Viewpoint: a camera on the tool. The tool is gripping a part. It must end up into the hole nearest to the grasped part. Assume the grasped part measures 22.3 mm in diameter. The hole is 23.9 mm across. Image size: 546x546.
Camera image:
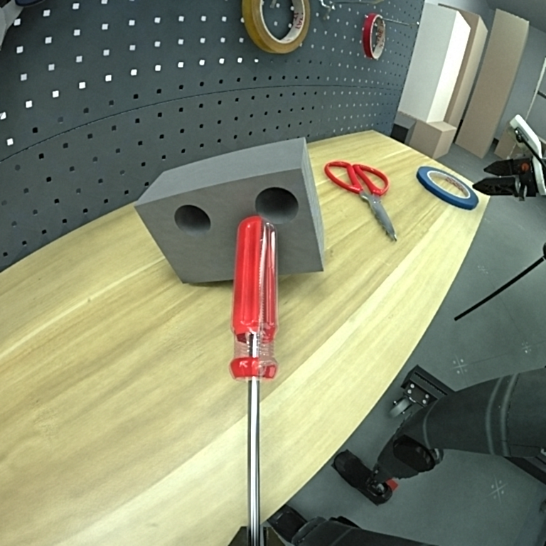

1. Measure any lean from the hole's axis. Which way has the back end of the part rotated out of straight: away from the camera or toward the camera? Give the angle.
Away from the camera, 11°
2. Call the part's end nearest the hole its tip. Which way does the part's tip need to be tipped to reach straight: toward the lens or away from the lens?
Away from the lens, by 11°.
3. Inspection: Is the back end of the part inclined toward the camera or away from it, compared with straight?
The back end is inclined 11° away from the camera.
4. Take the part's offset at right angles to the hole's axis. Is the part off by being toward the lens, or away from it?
Away from the lens, 14.5 mm.
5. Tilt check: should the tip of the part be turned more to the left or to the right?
right
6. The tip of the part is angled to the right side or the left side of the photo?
It is angled to the left side.
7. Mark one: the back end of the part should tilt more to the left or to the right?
left
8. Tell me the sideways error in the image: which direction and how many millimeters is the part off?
Left, 7.6 mm
